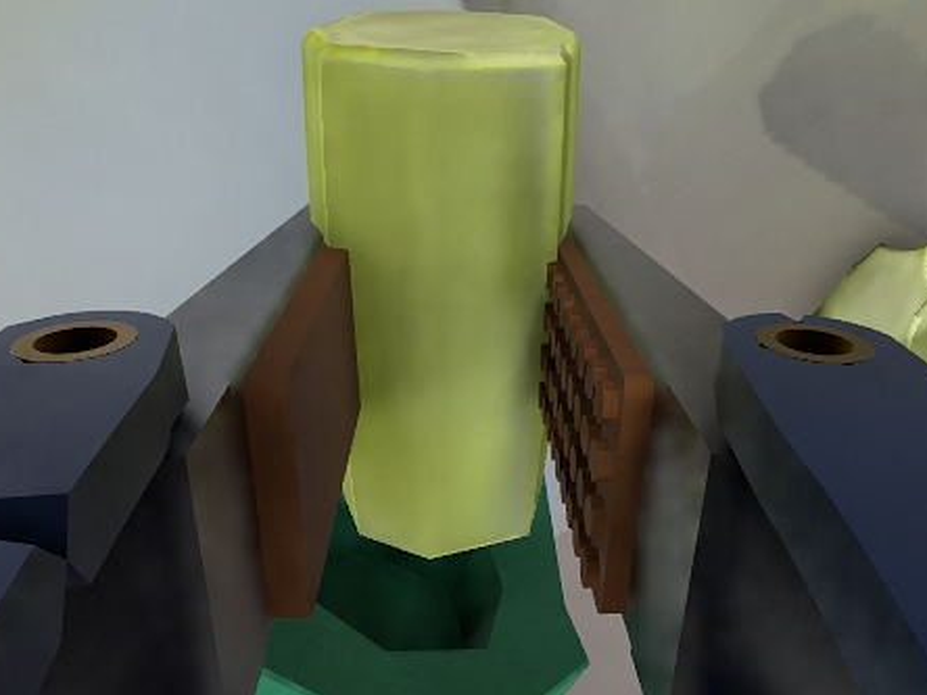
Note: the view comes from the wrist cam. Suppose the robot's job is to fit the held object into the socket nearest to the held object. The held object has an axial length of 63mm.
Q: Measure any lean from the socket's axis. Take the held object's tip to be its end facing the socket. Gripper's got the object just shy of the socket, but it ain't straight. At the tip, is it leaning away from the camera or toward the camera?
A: Away
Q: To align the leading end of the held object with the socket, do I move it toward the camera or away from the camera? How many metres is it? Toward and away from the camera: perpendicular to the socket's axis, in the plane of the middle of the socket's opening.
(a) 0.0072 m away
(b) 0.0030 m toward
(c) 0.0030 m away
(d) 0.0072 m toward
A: b
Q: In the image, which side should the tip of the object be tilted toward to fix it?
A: Left
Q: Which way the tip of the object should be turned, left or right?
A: It should be turned to the left.
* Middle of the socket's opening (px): (407, 567)
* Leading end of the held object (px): (445, 491)
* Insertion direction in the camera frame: [-0.41, 0.77, 0.49]
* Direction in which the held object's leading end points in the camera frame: [-0.03, 0.82, 0.57]
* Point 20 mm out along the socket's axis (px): (459, 474)
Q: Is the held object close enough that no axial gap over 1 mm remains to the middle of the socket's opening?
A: No
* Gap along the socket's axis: 0.0140 m
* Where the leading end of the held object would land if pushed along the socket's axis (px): (410, 553)
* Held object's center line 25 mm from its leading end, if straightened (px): (518, 358)
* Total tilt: 23°
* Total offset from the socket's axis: 0.0031 m
